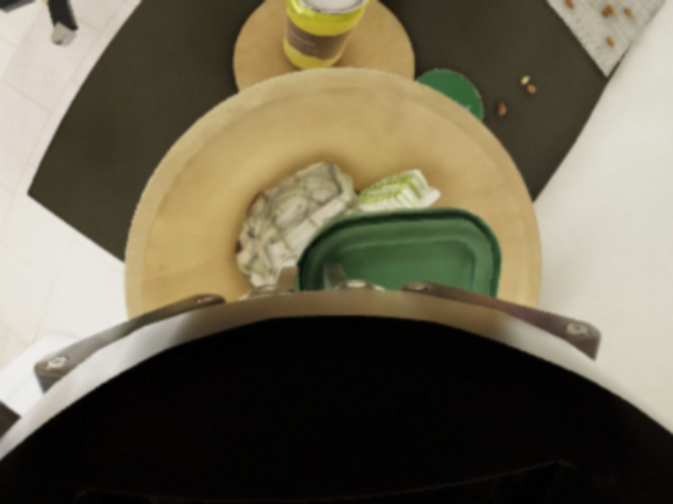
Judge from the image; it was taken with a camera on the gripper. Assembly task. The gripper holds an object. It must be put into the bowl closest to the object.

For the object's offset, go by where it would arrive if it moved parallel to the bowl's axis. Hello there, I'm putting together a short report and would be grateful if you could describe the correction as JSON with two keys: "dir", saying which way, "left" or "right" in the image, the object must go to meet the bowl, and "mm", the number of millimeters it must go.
{"dir": "left", "mm": 5.7}

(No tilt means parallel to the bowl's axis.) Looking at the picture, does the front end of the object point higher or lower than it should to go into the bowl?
higher

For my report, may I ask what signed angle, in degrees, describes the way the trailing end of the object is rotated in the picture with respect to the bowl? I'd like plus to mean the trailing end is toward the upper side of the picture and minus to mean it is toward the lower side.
-10.8°

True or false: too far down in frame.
False

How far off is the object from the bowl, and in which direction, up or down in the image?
22.7 mm up
